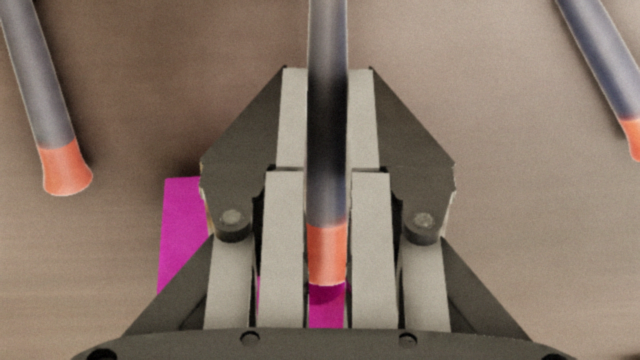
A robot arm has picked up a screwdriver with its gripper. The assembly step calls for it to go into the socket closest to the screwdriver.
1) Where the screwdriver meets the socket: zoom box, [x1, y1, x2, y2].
[160, 50, 470, 360]
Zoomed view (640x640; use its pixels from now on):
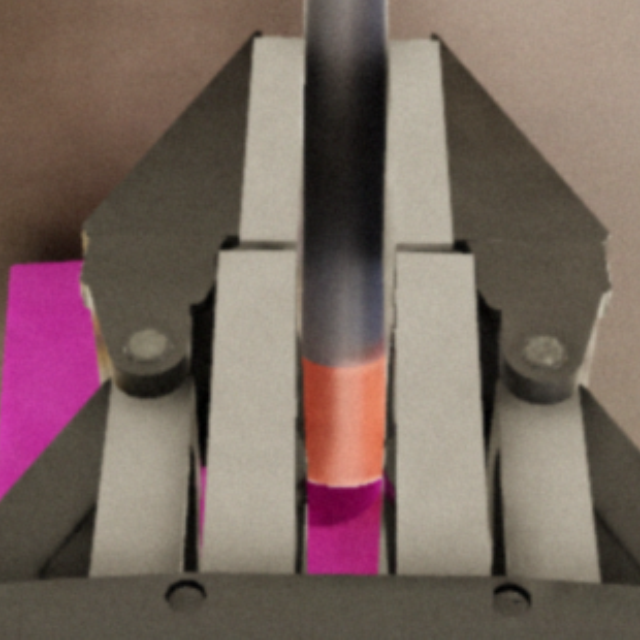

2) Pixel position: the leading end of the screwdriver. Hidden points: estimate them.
(341, 456)

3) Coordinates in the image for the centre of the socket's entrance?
(317, 478)

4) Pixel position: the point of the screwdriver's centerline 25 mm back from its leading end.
(343, 294)

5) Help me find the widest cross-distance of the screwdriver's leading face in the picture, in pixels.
118

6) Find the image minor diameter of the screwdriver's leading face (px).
64

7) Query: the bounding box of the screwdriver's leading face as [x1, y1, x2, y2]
[282, 425, 400, 489]

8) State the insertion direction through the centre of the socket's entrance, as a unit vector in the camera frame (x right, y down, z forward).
[-0.01, 0.78, 0.63]

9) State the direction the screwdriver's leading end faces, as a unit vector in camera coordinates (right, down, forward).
[-0.01, 0.90, 0.43]

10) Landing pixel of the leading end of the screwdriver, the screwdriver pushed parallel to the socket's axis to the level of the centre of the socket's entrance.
(340, 476)

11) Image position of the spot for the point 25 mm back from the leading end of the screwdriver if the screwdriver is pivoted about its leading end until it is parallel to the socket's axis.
(344, 319)

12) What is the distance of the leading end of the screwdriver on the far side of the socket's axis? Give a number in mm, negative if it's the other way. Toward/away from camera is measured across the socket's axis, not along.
+0.5

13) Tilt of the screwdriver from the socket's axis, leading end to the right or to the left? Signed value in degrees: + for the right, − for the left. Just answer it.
+1

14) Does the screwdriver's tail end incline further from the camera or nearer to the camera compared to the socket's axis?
further
